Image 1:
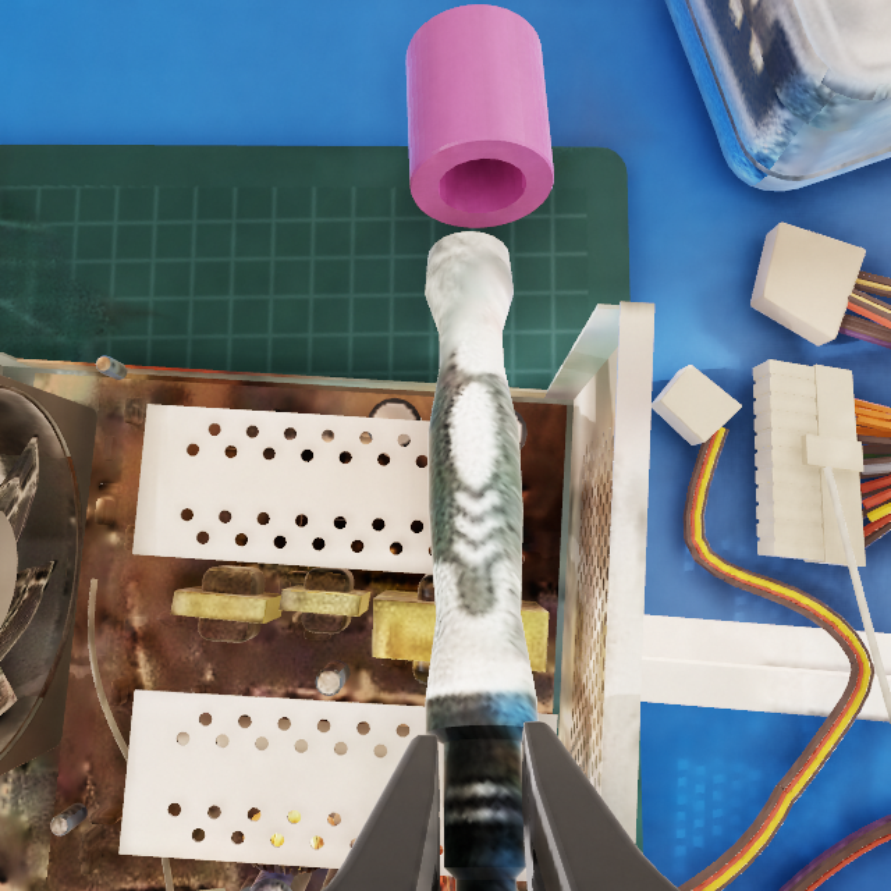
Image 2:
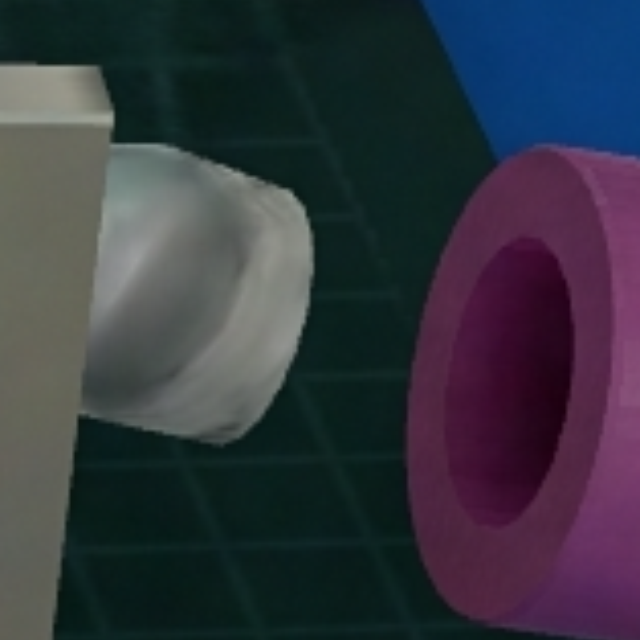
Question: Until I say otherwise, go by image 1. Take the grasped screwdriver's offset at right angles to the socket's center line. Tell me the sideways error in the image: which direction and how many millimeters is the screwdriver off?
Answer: Left, 3 mm

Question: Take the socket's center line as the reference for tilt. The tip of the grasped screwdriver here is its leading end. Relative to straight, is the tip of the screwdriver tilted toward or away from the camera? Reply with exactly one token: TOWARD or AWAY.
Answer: AWAY

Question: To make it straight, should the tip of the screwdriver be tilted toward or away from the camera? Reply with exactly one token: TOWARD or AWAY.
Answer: TOWARD

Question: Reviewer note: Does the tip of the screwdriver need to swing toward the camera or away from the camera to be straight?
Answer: The tip needs to swing 7.0° toward the camera.
